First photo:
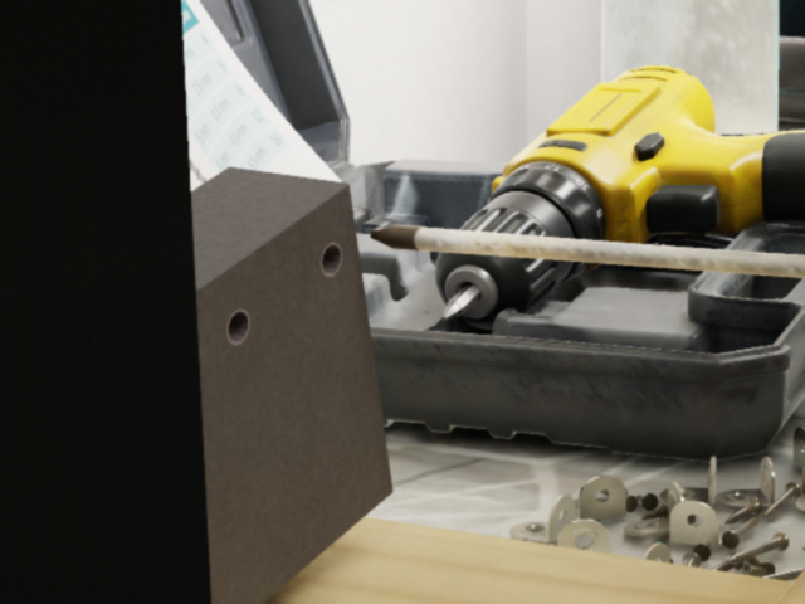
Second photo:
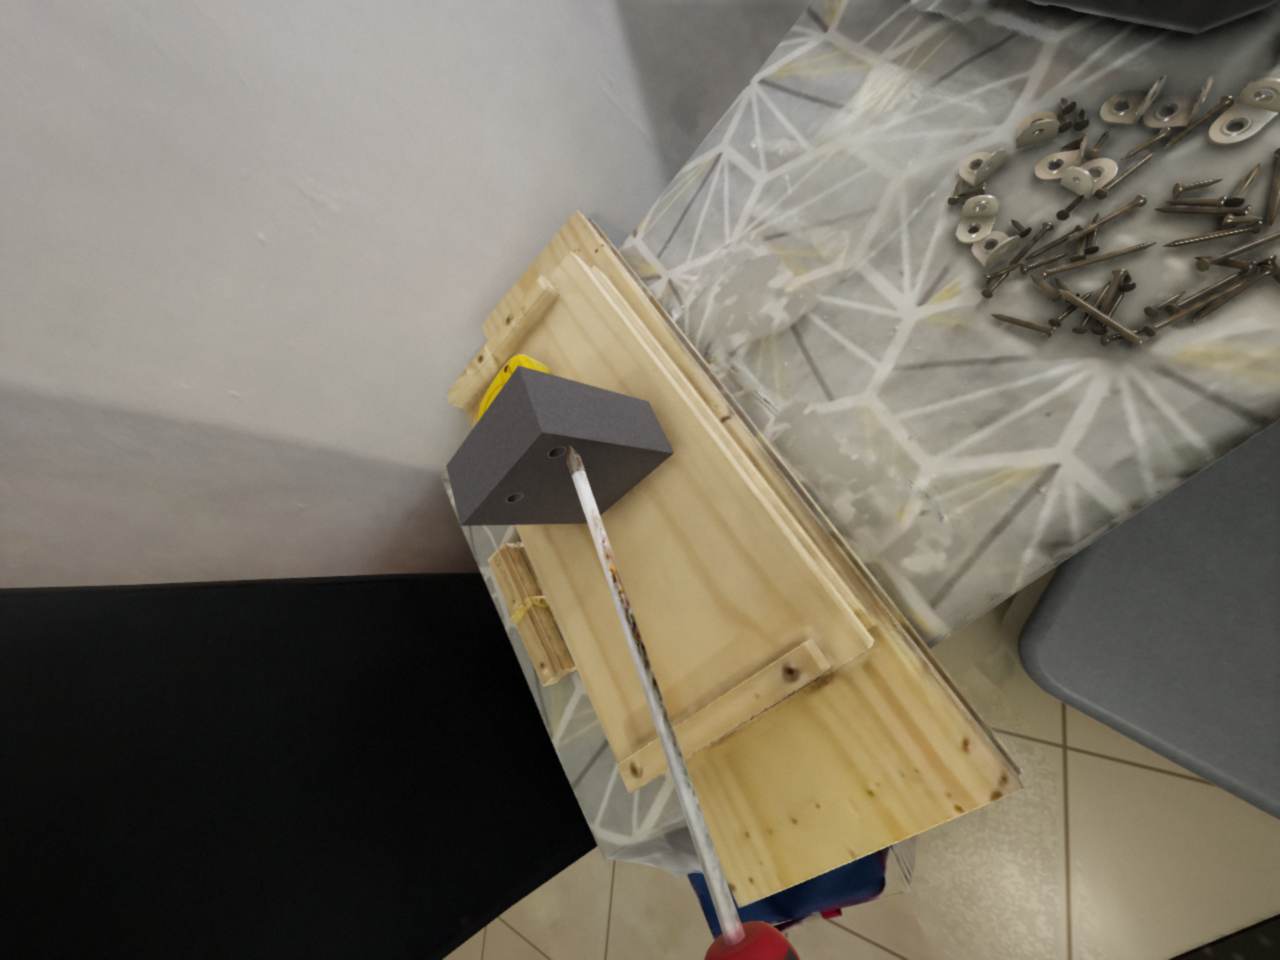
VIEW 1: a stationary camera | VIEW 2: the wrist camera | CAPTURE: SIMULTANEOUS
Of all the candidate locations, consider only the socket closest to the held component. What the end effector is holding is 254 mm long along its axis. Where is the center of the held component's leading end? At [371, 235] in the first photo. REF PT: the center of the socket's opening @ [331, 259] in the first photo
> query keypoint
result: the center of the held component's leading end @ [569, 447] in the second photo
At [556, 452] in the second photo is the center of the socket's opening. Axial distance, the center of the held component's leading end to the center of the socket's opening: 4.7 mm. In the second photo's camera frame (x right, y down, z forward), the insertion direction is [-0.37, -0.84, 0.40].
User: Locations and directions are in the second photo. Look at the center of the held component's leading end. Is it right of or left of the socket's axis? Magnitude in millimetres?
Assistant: right, 5 mm

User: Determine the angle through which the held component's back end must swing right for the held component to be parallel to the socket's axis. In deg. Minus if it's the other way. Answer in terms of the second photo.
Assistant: 1

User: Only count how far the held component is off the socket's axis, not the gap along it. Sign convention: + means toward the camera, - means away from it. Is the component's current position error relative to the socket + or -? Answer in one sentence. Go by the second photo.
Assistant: The error is +.

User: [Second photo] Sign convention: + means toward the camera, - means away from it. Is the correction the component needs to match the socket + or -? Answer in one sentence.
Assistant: The correction is -.

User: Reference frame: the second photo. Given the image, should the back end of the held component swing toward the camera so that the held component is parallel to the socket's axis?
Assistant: no

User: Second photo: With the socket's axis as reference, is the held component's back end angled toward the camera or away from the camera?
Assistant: toward
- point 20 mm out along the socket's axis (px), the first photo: [407, 271]
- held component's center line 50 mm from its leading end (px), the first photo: [572, 246]
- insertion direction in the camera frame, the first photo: [-0.83, -0.14, 0.54]
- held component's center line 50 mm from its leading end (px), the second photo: [612, 565]
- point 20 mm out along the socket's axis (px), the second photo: [572, 494]
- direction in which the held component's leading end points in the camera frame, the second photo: [-0.36, -0.80, 0.47]
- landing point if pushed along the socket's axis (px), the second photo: [565, 437]
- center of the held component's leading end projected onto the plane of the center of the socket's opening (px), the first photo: [354, 232]
